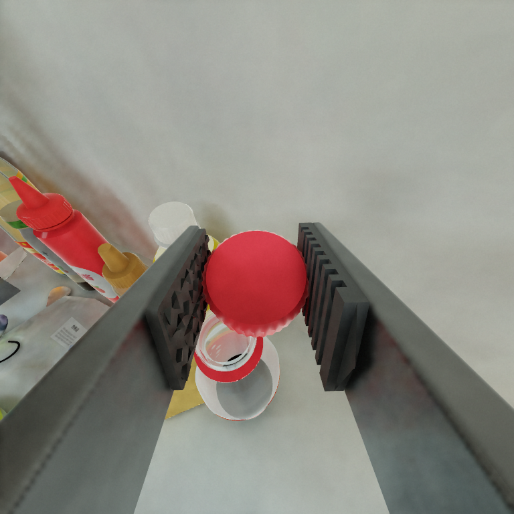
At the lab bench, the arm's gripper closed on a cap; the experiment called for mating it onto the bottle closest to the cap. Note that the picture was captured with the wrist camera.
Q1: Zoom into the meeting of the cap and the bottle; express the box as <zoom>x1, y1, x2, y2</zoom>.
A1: <zoom>150, 190, 370, 410</zoom>
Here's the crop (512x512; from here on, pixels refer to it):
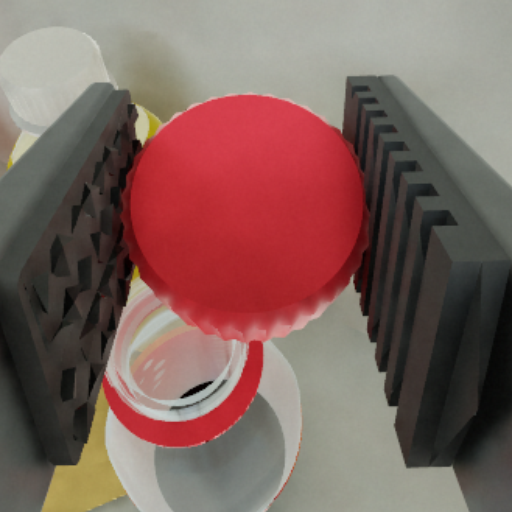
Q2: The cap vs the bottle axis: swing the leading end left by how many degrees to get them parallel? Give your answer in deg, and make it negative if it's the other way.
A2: 3
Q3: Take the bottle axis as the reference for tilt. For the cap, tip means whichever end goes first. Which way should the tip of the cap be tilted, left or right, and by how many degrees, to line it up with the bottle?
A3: Left, 3 degrees
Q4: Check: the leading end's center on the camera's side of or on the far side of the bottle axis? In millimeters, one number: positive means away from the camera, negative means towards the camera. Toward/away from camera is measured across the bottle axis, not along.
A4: 3.9
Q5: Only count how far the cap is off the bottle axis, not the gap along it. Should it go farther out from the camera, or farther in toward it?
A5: Farther in toward the camera, 3.9 mm.
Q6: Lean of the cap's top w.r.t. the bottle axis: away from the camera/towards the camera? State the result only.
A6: towards
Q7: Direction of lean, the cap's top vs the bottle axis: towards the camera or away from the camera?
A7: towards
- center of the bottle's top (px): [174, 330]
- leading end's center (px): [248, 233]
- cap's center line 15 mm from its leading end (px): [246, 196]
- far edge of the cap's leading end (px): [227, 143]
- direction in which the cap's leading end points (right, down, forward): [0.01, 0.44, 0.90]
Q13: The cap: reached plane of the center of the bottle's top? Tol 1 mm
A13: no
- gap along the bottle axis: 22.8 mm
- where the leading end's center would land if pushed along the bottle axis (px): [248, 292]
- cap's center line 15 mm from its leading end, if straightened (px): [247, 174]
